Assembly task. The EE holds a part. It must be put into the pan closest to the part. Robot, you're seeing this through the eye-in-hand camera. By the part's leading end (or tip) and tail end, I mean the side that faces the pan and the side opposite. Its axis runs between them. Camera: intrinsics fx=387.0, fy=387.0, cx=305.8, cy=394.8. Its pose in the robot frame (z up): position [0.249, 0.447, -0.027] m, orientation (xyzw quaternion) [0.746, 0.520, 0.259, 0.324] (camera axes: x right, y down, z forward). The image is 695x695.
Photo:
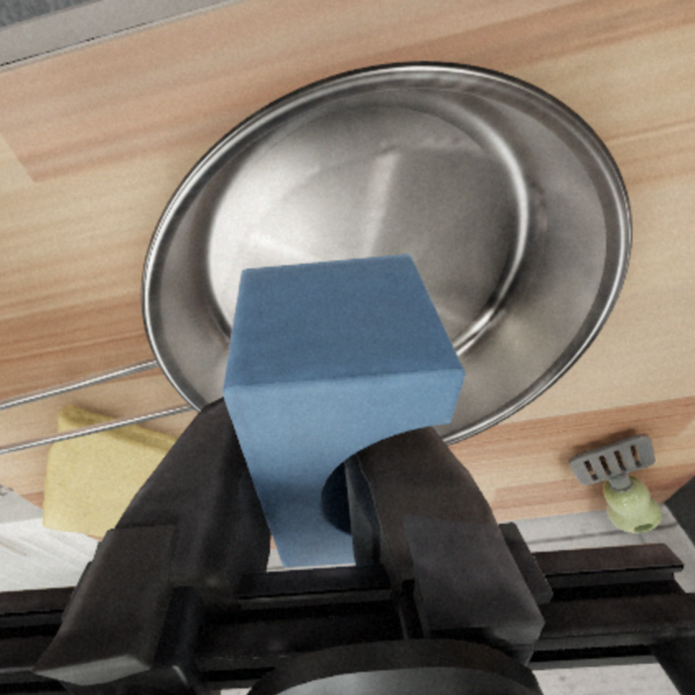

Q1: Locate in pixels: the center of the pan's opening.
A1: (378, 349)
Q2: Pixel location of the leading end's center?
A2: (331, 383)
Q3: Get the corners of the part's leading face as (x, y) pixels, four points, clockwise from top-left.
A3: (239, 267), (412, 251), (387, 454), (283, 462)
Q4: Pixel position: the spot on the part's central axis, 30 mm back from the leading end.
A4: (344, 503)
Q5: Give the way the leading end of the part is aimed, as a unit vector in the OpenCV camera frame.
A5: [-0.03, -0.73, 0.69]
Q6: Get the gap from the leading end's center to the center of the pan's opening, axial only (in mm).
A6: 4.1 mm
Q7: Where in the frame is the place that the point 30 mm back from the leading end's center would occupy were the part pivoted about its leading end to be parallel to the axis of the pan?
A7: (346, 506)
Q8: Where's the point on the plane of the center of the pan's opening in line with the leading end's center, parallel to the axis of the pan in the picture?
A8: (329, 371)
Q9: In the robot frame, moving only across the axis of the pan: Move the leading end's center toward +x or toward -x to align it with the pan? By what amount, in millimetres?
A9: -x, 2.8 mm
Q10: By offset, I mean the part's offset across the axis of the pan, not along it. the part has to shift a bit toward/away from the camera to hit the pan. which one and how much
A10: toward, 4.1 mm
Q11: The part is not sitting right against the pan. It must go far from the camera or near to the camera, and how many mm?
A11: Near to the camera, by 4.1 mm.
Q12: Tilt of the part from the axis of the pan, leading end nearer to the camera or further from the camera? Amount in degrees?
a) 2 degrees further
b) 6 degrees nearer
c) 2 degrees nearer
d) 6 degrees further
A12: a
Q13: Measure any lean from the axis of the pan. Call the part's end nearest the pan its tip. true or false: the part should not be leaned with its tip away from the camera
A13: true
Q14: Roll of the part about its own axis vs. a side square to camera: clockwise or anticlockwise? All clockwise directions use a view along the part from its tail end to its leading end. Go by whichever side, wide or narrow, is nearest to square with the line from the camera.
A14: clockwise
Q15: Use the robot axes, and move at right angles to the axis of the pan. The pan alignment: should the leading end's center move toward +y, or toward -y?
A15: +y
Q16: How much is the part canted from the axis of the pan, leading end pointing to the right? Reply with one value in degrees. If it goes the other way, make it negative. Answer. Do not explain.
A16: 0
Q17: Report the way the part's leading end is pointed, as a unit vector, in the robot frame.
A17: [0.04, 0.00, -1.00]
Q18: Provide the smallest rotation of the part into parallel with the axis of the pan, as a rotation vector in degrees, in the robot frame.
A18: [0, 2, 0]
